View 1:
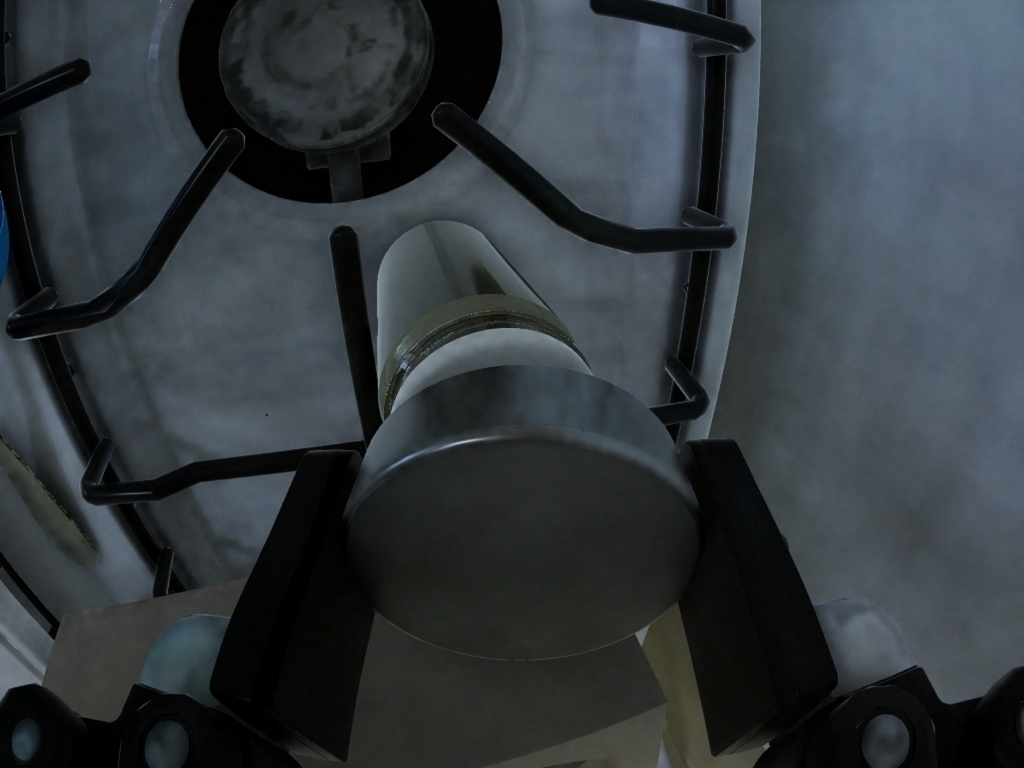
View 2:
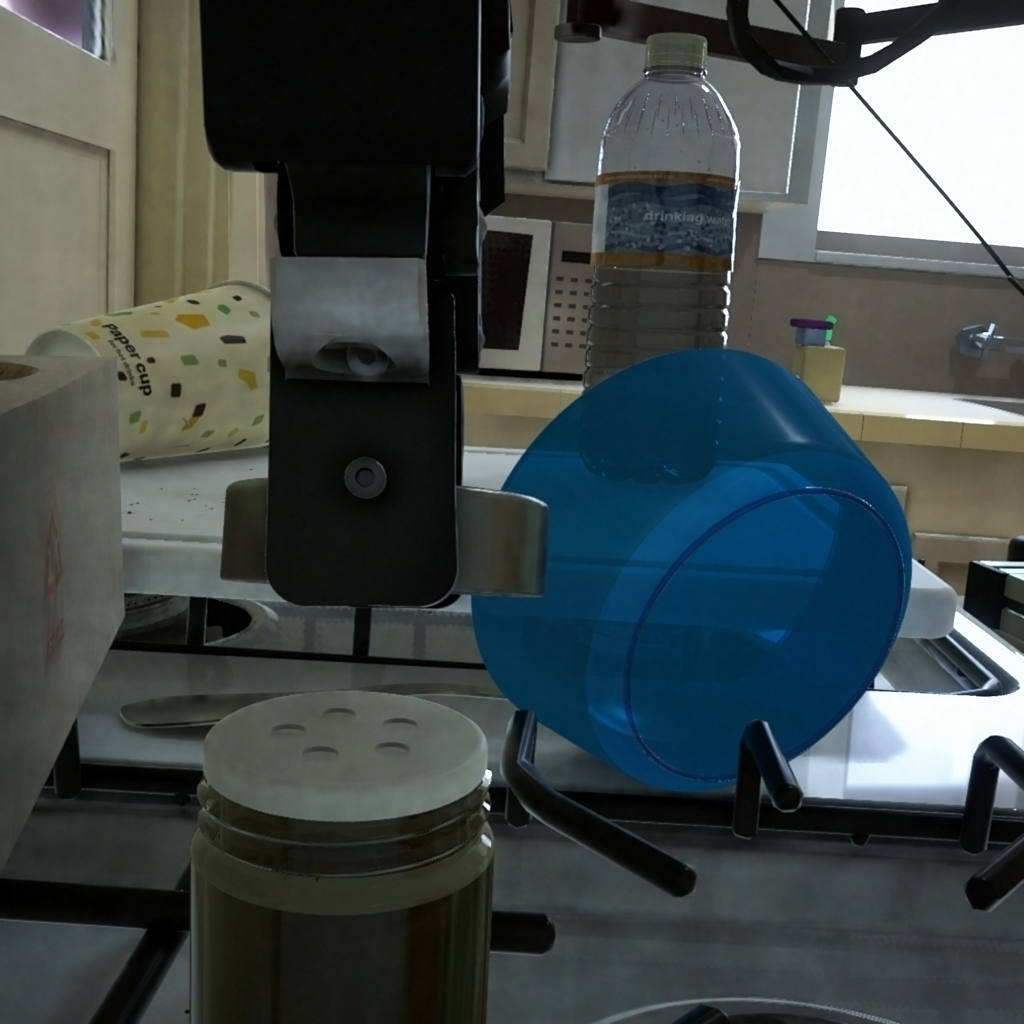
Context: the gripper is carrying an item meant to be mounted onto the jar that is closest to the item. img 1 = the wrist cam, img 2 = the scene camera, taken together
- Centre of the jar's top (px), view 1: (502, 440)
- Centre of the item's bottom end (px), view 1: (521, 504)
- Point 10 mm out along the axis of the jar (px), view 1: (517, 476)
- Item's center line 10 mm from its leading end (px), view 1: (522, 561)
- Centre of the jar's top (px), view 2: (347, 733)
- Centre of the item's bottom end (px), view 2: (384, 589)
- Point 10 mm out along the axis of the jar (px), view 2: (349, 664)
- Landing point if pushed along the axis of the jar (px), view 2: (379, 729)
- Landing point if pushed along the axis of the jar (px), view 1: (490, 422)

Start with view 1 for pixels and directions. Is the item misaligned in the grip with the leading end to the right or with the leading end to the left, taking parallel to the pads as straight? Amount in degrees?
0°

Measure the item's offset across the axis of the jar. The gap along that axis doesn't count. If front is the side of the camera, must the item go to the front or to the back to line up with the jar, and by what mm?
To the back, 4.6 mm.

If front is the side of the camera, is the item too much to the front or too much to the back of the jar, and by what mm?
Too much to the front, 4.6 mm.

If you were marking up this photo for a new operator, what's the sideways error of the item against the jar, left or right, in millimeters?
Left, 0.9 mm

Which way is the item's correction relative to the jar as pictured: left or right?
Right

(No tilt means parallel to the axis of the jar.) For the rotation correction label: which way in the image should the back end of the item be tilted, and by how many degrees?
Right, 14°

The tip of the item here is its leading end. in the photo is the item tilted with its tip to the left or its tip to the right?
right

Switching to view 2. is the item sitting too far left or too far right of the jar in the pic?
too far right

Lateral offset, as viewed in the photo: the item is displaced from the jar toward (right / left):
Right

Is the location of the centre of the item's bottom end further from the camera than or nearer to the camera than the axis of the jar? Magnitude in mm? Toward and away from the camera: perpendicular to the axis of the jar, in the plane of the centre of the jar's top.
Further, 1.5 mm

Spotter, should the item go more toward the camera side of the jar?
Yes
